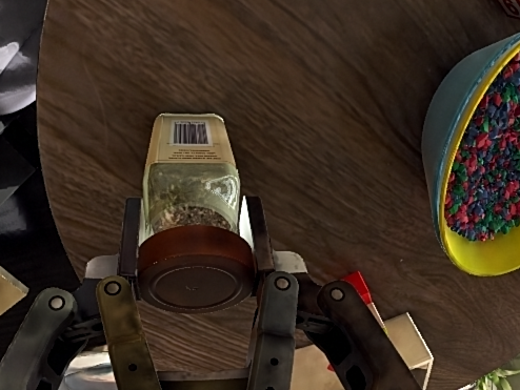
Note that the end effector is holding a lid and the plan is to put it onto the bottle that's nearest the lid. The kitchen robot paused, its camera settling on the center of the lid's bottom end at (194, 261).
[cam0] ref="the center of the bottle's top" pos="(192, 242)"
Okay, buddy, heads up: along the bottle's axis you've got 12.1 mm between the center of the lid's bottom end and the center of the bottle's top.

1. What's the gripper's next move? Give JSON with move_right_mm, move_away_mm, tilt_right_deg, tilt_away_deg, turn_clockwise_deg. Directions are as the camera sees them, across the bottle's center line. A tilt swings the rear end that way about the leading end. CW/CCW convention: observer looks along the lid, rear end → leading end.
{"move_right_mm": -0.6, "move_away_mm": -0.1, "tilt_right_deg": -1, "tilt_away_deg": -17, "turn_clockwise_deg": 0}
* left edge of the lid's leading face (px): (135, 263)
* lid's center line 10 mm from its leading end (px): (195, 283)
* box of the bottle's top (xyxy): [144, 201, 238, 277]
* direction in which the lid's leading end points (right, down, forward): [-0.05, -0.65, 0.76]
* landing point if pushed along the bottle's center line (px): (193, 242)
